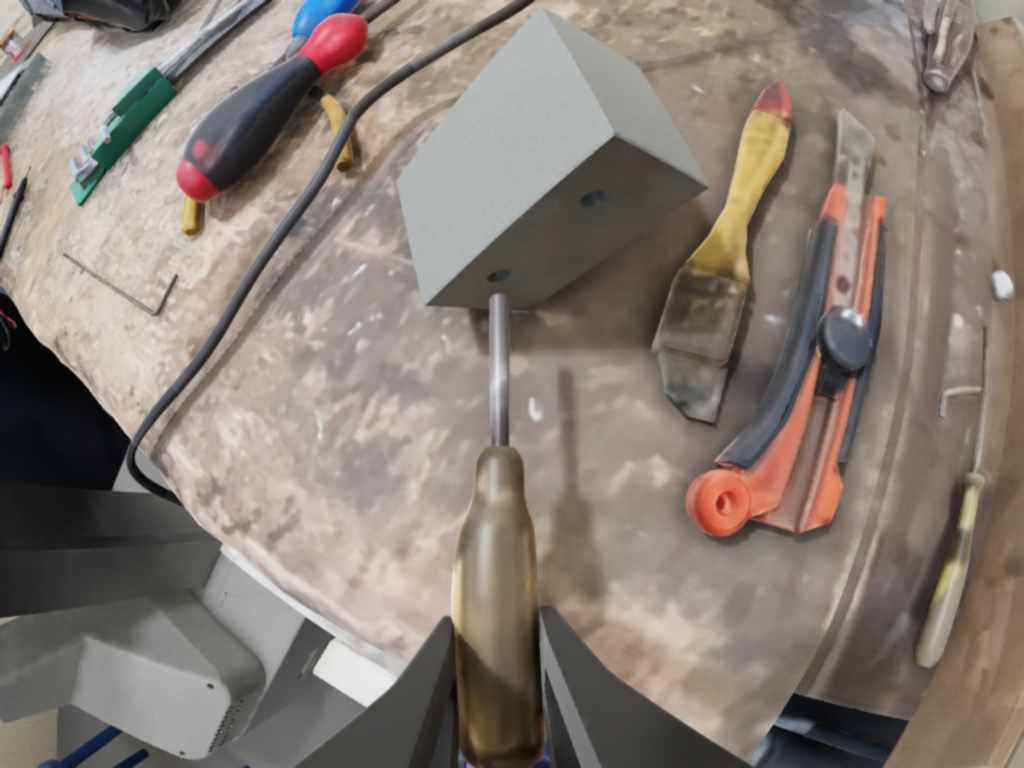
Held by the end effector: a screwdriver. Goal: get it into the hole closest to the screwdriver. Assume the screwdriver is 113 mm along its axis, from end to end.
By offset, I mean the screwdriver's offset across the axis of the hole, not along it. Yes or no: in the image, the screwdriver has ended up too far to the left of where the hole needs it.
Yes
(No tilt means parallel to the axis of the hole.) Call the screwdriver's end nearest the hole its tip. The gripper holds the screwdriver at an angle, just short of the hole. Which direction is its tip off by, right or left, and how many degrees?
Right, 14 degrees
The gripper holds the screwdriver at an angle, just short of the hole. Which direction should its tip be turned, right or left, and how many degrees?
Left, 14 degrees
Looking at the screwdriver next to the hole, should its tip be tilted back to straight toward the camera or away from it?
Its tip should be tilted back toward the camera.
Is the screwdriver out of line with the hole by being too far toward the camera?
Yes
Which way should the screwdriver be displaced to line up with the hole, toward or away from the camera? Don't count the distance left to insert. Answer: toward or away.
away
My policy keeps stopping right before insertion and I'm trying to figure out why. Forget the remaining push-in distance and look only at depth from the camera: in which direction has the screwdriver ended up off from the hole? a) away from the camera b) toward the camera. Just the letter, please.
b
